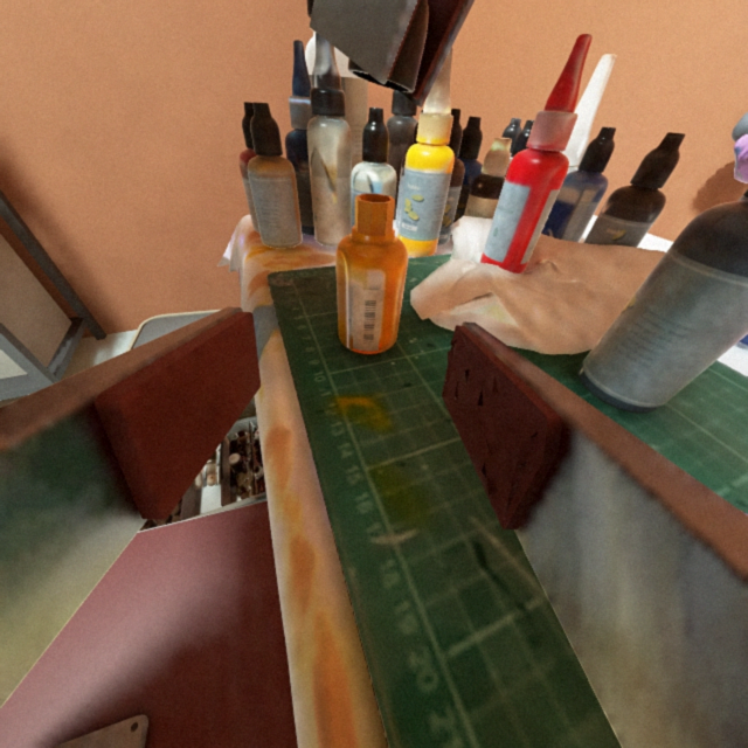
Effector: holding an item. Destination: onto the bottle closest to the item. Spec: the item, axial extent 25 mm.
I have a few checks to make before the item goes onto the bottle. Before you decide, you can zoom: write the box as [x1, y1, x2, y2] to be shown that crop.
[270, 0, 500, 230]
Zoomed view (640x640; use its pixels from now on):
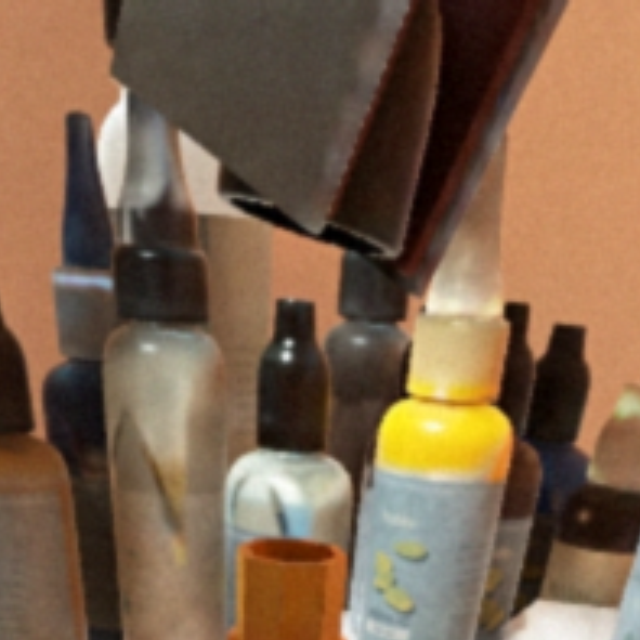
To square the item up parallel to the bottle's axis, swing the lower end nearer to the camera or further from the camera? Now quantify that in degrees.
4° further
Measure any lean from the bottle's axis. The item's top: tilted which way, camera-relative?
Away from the camera.
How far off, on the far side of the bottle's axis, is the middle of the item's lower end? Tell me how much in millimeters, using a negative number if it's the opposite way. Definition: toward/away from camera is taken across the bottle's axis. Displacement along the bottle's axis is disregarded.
-6.2
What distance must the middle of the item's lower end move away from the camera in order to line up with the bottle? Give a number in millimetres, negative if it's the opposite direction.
6.2
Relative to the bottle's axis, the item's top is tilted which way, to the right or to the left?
Right
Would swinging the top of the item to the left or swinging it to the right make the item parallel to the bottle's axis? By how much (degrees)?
10° left
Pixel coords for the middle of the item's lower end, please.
(308, 227)
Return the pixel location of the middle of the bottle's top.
(292, 551)
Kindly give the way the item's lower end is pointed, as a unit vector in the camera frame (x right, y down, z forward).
[-0.23, 0.74, 0.63]
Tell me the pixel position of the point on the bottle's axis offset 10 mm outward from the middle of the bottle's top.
(297, 459)
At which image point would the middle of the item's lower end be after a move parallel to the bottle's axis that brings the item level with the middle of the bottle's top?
(291, 563)
